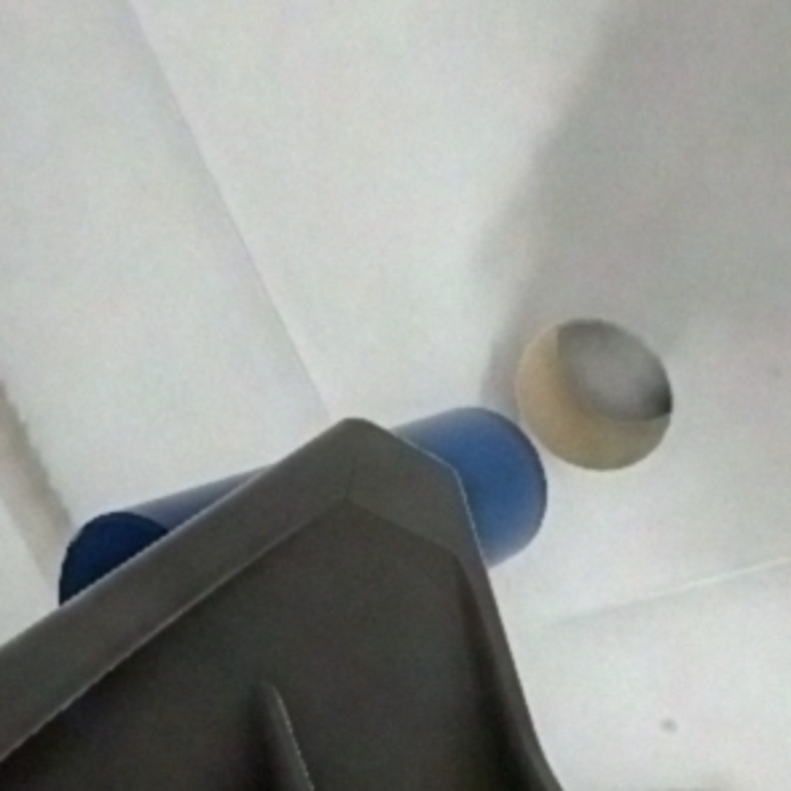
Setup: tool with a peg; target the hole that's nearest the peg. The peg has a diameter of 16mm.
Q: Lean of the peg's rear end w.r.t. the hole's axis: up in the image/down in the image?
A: Up
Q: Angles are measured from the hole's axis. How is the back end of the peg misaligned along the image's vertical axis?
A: Tilted up
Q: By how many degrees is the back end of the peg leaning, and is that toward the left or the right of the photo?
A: 7°, toward the left.
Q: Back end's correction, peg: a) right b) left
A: a
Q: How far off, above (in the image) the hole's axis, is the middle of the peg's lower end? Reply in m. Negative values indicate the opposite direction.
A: -0.0060
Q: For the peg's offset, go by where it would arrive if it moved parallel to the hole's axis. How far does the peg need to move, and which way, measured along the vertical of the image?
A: 6.0 mm toward the top
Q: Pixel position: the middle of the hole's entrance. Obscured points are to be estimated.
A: (592, 396)
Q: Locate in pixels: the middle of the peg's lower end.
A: (477, 484)
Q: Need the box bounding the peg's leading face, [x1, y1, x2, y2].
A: [408, 406, 549, 562]
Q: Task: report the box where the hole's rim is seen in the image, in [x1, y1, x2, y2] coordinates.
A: [517, 319, 670, 470]
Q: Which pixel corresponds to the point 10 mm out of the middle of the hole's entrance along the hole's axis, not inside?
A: (563, 434)
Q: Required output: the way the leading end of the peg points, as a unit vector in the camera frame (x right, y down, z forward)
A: [0.47, -0.11, 0.88]
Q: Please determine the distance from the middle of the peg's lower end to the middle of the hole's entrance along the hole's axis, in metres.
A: 0.0122 m
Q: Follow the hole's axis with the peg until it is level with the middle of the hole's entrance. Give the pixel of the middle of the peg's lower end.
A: (518, 437)
